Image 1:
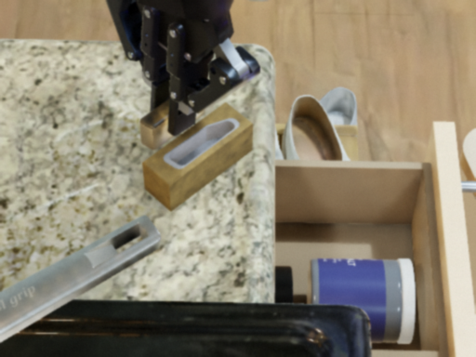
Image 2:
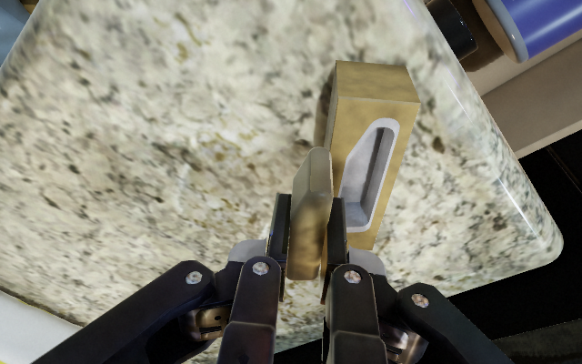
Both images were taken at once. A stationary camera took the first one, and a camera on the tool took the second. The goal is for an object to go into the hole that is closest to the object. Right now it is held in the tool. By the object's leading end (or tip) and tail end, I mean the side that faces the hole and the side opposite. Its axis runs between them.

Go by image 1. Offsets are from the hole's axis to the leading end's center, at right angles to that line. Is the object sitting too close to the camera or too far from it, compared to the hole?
Too far
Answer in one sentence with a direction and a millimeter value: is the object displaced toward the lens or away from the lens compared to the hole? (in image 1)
It is displaced 12 mm away from the lens.
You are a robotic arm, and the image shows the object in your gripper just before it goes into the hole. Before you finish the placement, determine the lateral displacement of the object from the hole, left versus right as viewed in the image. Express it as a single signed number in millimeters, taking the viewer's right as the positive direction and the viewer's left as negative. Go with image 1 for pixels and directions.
-20 mm
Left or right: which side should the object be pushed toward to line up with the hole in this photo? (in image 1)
right
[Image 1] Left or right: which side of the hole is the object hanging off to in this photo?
left
